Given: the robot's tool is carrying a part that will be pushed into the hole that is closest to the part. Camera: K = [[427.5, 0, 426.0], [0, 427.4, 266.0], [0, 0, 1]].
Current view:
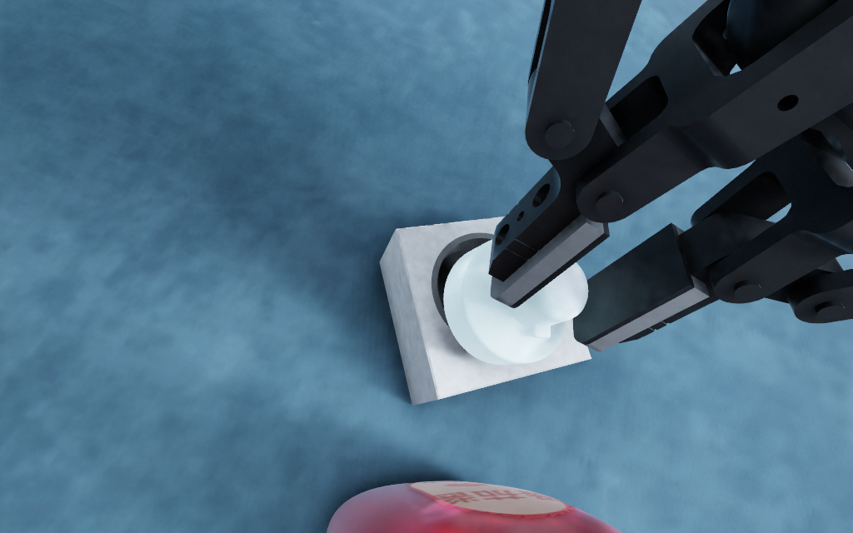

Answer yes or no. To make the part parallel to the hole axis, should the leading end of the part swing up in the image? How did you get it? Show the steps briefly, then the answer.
Leading end at [496, 304]
30 mm back along its center line: [551, 288]
If it were straight, that would be at [539, 276]
The difference has a component of 10.1 px down in the image
At about 3.26 px/mm, that's 10.1 / 3.26 = 3.1 mm
Its rear end leans asin(3.1 / 30) = 6° that way, so its leading end points up in the image
Answer: no

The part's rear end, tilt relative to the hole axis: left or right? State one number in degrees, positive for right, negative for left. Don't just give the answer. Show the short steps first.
Leading end at [496, 304]
30 mm back along its center line: [551, 288]
If it were straight, that would be at [539, 276]
The difference has a component of 11.7 px right
At about 3.06 px/mm, that's 11.7 / 3.06 = 3.8 mm
Its rear end leans asin(3.8 / 30) = 7° that way, so its leading end points left
Answer: +7

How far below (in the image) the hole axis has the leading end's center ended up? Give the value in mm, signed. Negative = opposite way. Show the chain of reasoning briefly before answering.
Leading end at [496, 304], hole at [489, 288]
Gap along the axis ≈ 14.8 mm
Pushed straight in, it lands at [480, 314]
Its miss has a component of 27.1 px down in the image
Scale that way ≈ 2.46 px/mm
Offset = 27.1 / 2.46 = 11.0 mm
Answer: +11.0
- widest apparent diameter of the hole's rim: 111 px
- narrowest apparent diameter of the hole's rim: 95 px
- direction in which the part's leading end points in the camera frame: [-0.39, 0.23, 0.89]
